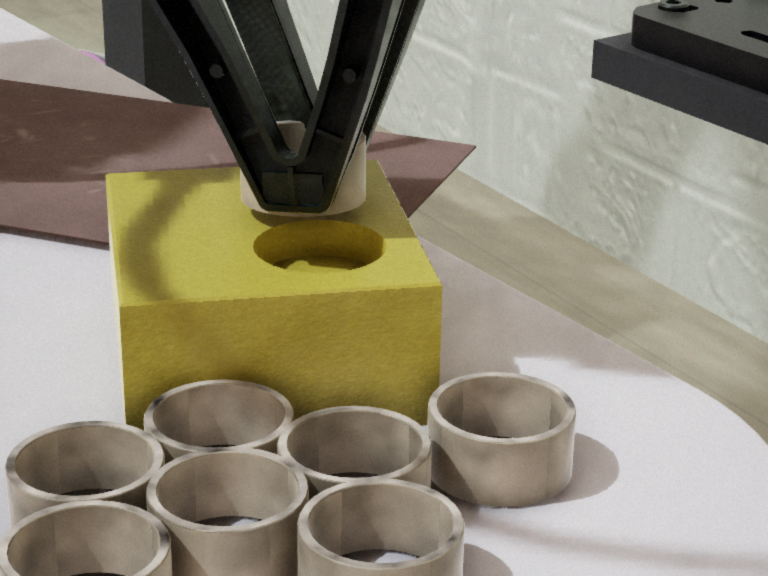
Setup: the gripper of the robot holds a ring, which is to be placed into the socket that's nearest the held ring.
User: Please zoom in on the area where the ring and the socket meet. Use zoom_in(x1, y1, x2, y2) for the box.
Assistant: zoom_in(150, 60, 430, 340)
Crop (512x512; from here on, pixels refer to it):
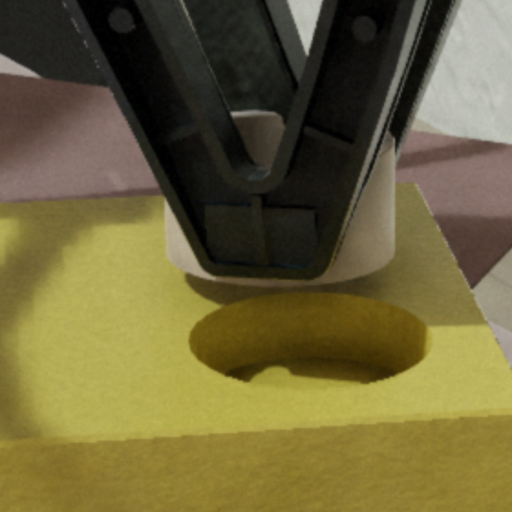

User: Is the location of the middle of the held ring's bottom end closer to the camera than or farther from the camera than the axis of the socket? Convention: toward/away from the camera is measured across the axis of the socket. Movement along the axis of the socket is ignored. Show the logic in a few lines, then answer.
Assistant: Bottom at (280, 251), socket at (310, 338)
Gap along the axis ≈ 2.9 mm
Pushed straight in, it lands at (280, 275)
Its miss has a component of 63.2 px farther from the camera
Scale that way ≈ 3.52 px/mm
Offset = 63.2 / 3.52 = 18.0 mm
Answer: farther

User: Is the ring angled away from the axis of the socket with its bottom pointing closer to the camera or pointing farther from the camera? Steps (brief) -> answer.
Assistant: If it were straight, the ring would be seen about 68° from end-on
It's seen about 73° from end-on
Its rear end leans 73 - 68 = 5° farther from the camera, so its bottom points closer to the camera
Answer: closer
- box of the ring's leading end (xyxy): [165, 218, 394, 287]
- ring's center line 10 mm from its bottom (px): (279, 165)
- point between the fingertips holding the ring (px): (286, 217)
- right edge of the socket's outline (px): (432, 338)
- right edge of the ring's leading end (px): (394, 251)
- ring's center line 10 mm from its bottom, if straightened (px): (279, 167)
